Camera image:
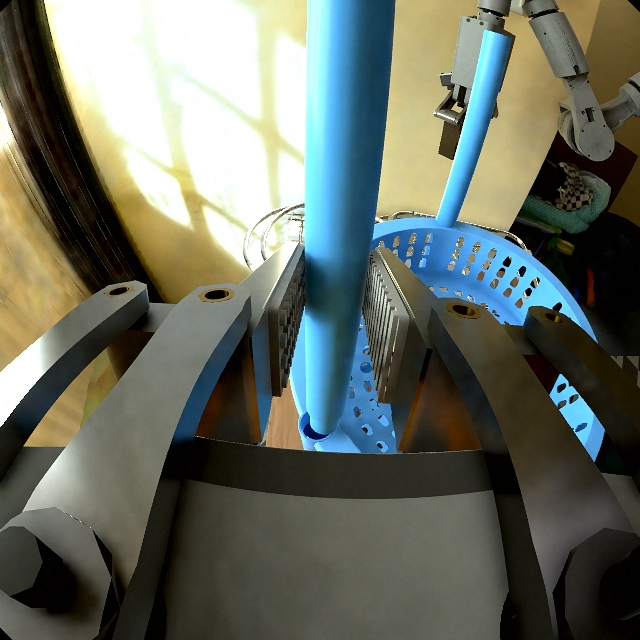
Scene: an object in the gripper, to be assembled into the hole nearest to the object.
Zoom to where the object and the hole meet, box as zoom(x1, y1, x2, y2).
zoom(280, 350, 380, 450)
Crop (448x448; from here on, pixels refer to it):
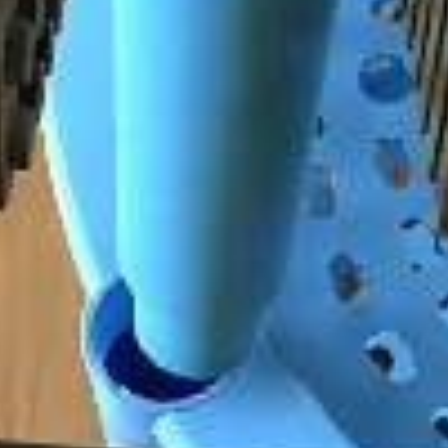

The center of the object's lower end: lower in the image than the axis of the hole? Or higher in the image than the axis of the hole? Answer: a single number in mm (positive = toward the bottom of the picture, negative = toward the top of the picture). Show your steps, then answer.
Bottom at (199, 323), hole at (165, 332)
Gap along the axis ≈ 4.4 mm
Pushed straight in, it lands at (199, 332)
Its miss has a component of 0.1 px toward the bottom of the picture
Scale that way ≈ 7.04 px/mm
Offset = 0.1 / 7.04 = 0.0 mm
So: 0.0

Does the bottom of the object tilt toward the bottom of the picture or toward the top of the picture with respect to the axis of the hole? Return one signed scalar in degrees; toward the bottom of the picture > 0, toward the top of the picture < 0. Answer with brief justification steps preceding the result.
Bottom at (199, 323)
50 mm back along its center line: (218, 93)
If it were straight, that would be at (211, 192)
The difference has a component of 104.4 px toward the top of the picture
At about 9.08 px/mm, that's 104.4 / 9.08 = 11.5 mm
Its top leans asin(11.5 / 50) = 13° that way, so its bottom points toward the bottom of the picture
So: +13
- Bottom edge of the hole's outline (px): (165, 401)
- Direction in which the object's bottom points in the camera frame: [-0.03, 0.74, 0.67]
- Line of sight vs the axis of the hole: 15 degrees
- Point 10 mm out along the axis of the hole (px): (165, 312)
